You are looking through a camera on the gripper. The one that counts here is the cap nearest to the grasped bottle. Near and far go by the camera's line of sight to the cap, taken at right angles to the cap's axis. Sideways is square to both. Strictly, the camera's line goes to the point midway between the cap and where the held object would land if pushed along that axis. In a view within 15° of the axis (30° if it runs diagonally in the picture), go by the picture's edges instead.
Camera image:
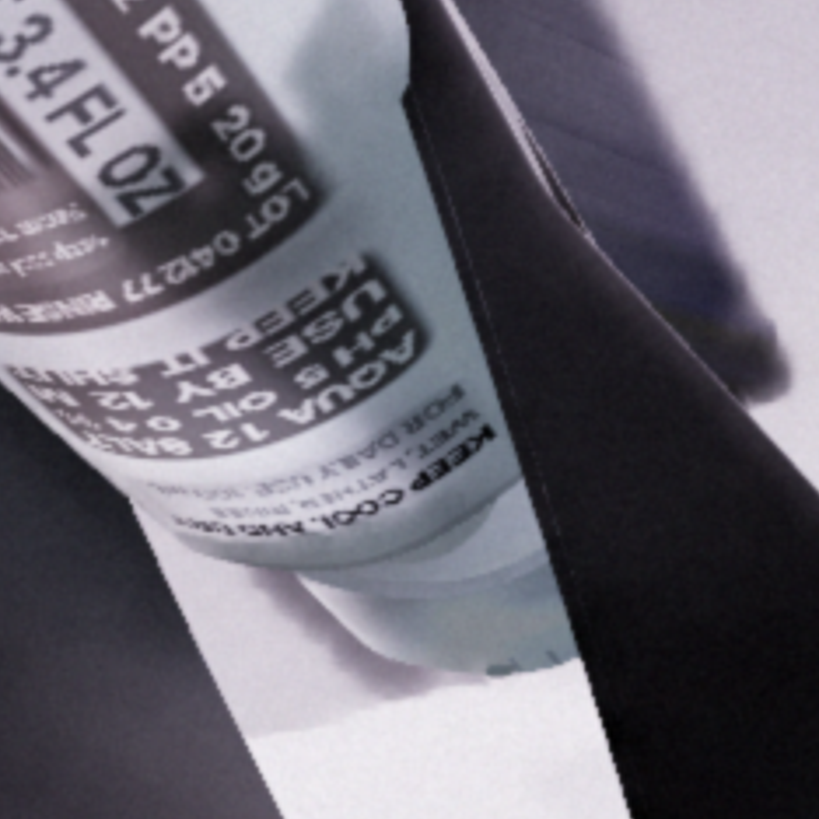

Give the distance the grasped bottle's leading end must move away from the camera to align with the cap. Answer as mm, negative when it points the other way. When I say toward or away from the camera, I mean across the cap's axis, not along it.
2.0
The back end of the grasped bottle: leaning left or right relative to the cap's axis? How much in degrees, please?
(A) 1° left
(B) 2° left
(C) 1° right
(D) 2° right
B
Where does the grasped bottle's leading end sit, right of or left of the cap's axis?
left
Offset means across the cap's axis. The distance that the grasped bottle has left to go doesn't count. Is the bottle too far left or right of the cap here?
left
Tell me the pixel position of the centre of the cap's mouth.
[467, 465]
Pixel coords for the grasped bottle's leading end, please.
[422, 483]
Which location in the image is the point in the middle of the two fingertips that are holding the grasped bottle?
[162, 57]
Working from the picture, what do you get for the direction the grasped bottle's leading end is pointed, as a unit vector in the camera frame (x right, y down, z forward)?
[0.45, 0.64, 0.62]
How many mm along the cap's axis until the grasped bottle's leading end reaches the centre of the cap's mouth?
4.9 mm
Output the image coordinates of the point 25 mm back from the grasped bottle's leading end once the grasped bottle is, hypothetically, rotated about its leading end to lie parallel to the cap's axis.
[316, 348]
